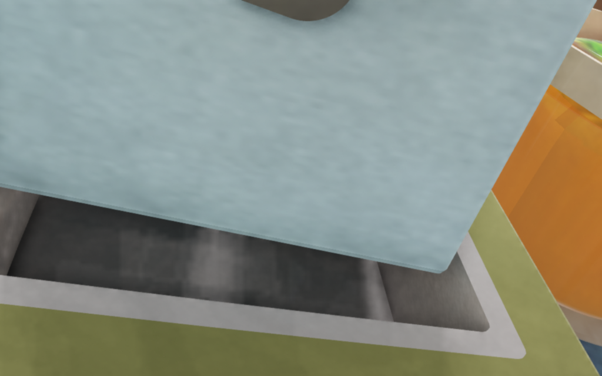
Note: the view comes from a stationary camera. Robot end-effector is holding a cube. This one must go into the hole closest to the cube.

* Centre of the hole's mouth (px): (243, 151)
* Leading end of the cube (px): (235, 113)
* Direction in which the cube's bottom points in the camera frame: [-0.26, 0.78, 0.57]
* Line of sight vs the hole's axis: 57°
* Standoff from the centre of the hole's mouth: 1.6 mm
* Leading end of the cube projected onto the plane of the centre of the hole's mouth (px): (233, 120)
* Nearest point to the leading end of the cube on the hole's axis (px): (245, 144)
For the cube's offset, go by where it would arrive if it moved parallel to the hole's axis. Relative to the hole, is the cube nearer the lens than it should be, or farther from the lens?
Farther
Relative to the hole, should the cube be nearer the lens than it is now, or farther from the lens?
Nearer
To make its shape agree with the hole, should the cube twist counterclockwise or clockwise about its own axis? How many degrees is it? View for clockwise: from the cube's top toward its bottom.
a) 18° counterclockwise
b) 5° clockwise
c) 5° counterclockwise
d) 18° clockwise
c
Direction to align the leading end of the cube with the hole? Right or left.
Right
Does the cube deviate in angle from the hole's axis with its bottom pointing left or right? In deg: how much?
1° right
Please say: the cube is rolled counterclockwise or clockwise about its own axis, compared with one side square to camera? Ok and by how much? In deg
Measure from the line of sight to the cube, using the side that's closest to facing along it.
1° counterclockwise
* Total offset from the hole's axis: 10.4 mm
